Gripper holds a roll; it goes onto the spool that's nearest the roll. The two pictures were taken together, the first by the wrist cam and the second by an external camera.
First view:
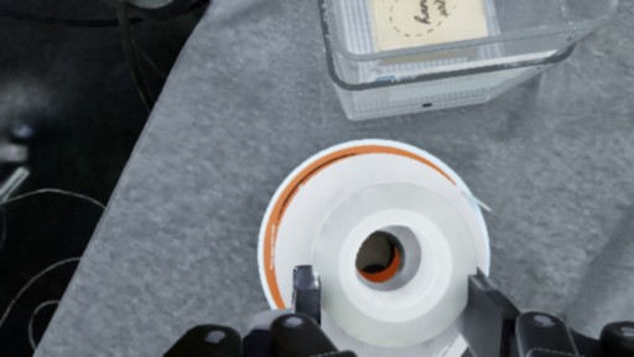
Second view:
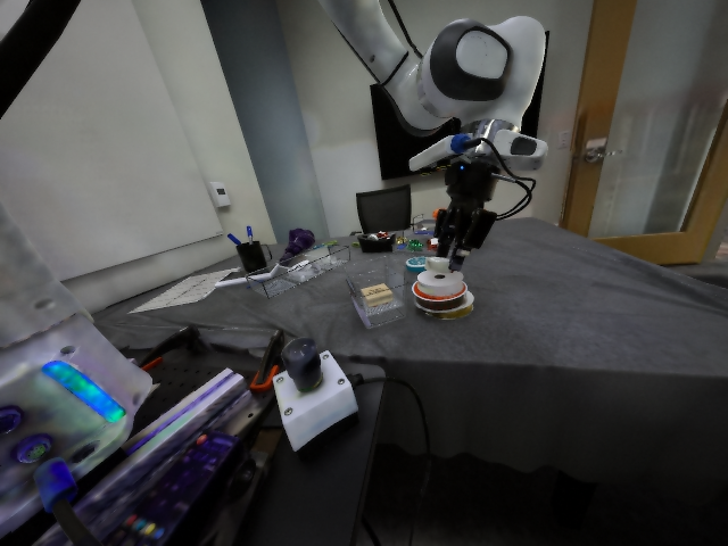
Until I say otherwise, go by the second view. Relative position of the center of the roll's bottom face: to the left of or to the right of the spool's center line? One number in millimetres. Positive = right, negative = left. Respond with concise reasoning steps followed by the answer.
Leading end at (439, 269), spool at (439, 276)
Gap along the axis ≈ 14.0 mm
Pushed straight on, it lands at (439, 276)
Its miss has a component of 0.0 px left
Scale that way ≈ 0.56 px/mm
Offset = 0.0 / 0.56 = 0.0 mm
Answer: 0.0
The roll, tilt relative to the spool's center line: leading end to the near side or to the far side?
near side
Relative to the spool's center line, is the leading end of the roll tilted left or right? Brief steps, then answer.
Leading end at (439, 269)
10 mm back along its center line: (440, 264)
If it were straight, that would be at (439, 264)
The difference has a component of 0.9 px right
At about 0.57 px/mm, that's 0.9 / 0.57 = 1.6 mm
Its rear end leans asin(1.6 / 10) = 9° that way, so its leading end points left
Answer: left
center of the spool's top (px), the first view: (379, 256)
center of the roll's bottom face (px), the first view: (384, 255)
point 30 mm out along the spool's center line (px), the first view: (388, 253)
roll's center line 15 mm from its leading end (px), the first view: (392, 263)
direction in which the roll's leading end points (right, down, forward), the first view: [-0.03, -0.02, 1.00]
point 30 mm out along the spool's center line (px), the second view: (439, 261)
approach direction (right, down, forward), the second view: [0.16, 0.92, 0.36]
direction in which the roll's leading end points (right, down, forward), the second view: [-0.04, 0.96, 0.28]
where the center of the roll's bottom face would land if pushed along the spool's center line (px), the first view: (381, 256)
